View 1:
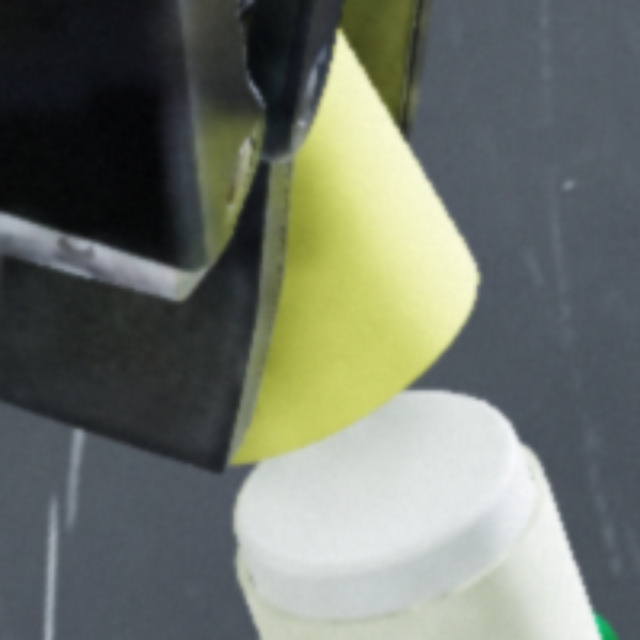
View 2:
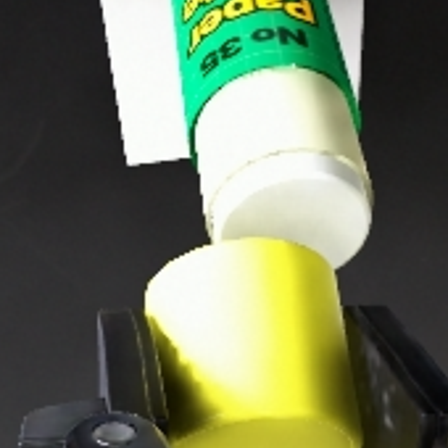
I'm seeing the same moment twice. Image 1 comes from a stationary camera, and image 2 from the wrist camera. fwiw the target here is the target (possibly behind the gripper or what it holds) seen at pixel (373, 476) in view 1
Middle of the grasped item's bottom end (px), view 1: (317, 349)
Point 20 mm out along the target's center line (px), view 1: (302, 283)
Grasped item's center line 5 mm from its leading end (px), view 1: (289, 303)
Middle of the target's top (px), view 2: (293, 233)
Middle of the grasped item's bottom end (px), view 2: (239, 292)
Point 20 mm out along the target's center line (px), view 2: (311, 327)
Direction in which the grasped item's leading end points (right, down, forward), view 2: [-0.03, -0.87, 0.49]
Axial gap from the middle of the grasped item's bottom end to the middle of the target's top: 7.0 mm
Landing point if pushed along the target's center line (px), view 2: (234, 261)
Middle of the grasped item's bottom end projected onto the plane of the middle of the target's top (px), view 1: (341, 415)
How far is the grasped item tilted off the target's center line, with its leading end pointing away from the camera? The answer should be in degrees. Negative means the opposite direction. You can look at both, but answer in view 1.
-4
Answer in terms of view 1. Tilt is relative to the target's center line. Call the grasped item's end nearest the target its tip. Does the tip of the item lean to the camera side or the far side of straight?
It leans to the camera side, by 4°.
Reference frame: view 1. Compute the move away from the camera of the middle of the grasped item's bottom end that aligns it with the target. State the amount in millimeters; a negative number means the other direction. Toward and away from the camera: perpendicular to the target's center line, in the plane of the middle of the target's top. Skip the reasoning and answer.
-10.6
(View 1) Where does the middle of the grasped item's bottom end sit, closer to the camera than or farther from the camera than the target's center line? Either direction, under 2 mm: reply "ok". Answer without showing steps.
Farther
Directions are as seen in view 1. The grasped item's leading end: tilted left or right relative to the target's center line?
Right
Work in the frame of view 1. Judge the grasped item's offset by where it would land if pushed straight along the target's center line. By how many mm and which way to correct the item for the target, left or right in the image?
0.7 mm right
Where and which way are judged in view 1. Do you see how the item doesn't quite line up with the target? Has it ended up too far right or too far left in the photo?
It's ended up too far left.
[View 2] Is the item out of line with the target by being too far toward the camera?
No
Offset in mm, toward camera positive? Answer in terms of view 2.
-3.9 mm
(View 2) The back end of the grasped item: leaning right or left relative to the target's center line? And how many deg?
Left, 1°
